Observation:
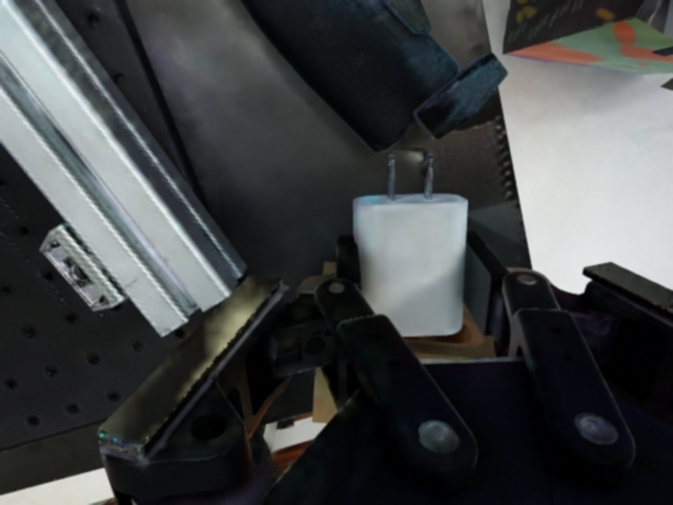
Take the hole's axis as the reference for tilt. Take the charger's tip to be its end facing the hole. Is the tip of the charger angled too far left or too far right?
Too far right
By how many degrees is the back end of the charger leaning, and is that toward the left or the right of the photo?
7.9°, toward the left.
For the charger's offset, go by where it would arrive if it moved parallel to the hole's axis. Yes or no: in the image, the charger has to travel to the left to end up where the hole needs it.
No
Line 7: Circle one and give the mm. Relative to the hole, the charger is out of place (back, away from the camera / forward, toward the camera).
Forward, toward the camera, 10.5 mm
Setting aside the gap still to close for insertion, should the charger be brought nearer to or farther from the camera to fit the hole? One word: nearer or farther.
farther
